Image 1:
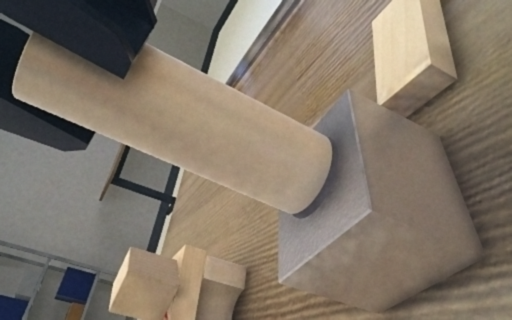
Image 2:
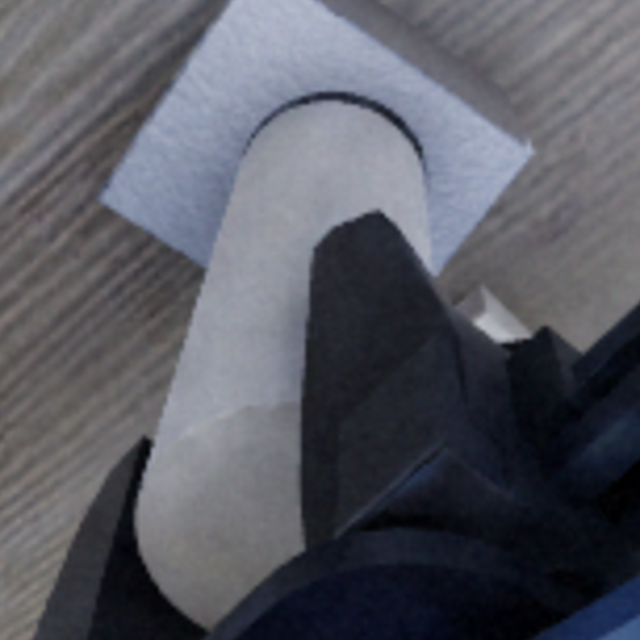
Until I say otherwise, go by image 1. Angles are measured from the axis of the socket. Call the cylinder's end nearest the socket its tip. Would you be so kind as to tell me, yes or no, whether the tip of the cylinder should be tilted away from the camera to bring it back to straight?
No
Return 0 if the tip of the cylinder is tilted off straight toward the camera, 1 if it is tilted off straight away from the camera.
1
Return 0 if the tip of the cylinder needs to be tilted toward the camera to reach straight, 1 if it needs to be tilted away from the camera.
0
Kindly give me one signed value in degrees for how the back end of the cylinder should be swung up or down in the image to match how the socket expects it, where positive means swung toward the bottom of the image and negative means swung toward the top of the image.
+3°
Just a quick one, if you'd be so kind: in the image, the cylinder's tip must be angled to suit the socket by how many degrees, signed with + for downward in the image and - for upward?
-3°
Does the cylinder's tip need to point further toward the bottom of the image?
No
